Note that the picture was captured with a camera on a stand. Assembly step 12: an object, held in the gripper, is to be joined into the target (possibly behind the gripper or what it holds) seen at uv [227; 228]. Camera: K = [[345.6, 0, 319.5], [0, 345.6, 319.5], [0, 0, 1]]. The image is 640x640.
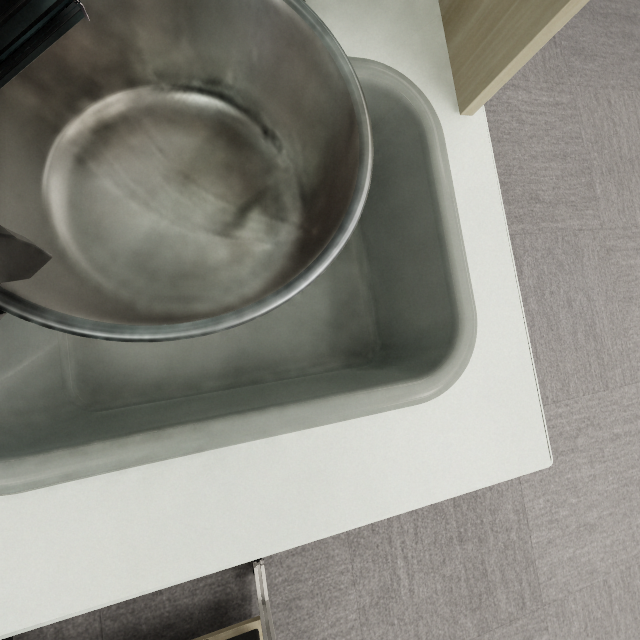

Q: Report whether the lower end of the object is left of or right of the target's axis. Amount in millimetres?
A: 15 mm left
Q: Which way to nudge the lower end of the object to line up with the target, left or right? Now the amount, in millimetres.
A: 15 mm right
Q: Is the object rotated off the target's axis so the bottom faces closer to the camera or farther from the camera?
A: closer
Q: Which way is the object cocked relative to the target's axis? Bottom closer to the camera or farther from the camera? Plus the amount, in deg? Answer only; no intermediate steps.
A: 3° closer
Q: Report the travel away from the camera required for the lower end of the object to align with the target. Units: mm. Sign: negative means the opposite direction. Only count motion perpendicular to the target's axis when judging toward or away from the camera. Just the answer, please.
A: -5
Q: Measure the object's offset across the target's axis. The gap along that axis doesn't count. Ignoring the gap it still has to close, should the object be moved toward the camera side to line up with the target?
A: Yes
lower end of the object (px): (185, 206)
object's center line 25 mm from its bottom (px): (173, 168)
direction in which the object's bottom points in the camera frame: [-0.22, 0.17, 0.96]
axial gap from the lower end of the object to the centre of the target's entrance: 12 mm
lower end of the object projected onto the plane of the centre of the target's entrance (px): (188, 218)
